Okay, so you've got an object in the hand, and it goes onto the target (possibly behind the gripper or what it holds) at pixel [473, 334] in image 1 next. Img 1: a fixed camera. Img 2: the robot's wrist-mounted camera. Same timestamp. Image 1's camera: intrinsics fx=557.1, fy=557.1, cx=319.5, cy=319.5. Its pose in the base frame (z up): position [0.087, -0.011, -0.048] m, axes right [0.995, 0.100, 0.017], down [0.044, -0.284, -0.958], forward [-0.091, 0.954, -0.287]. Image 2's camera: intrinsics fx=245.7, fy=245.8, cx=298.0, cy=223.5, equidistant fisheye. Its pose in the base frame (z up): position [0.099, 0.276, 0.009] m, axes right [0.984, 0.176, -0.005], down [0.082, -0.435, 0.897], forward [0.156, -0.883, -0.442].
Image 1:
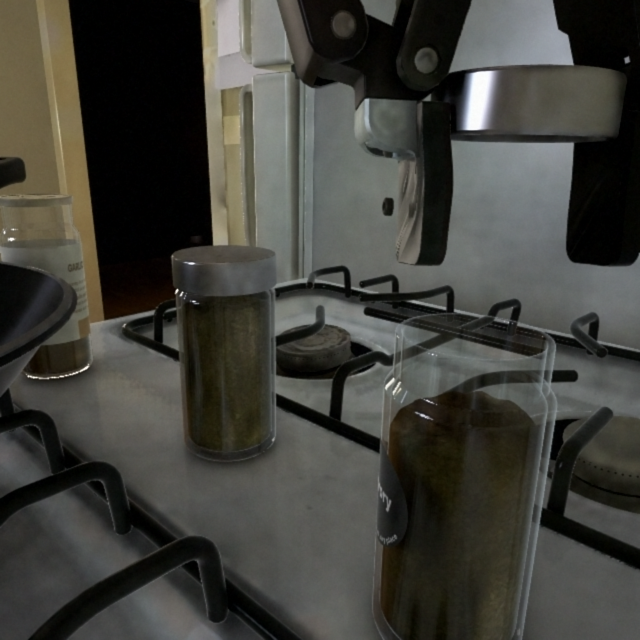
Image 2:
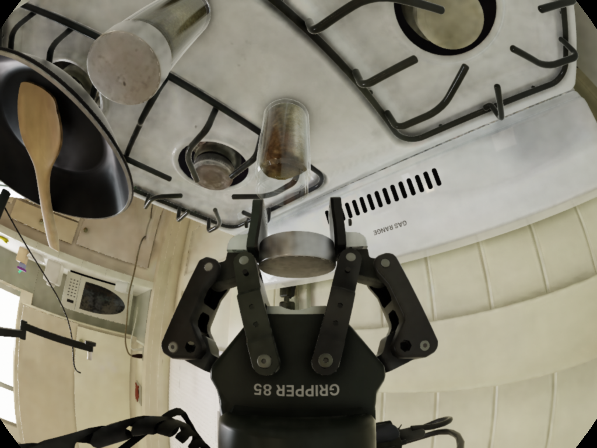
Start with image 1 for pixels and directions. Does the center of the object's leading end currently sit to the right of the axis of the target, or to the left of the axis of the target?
Right

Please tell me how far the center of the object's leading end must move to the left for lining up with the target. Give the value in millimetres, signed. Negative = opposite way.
+5.8

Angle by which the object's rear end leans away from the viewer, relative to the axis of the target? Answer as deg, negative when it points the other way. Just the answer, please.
+1.2

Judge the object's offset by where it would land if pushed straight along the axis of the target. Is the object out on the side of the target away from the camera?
Yes
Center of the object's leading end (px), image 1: (518, 139)
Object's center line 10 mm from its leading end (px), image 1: (522, 96)
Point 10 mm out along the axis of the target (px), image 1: (477, 295)
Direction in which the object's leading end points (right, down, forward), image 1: [-0.02, 0.96, 0.27]
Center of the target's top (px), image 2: (281, 192)
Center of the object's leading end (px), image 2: (297, 246)
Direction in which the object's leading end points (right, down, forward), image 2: [0.00, -0.89, 0.46]
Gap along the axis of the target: 47.2 mm
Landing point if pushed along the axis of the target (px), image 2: (297, 181)
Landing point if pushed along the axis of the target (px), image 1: (497, 318)
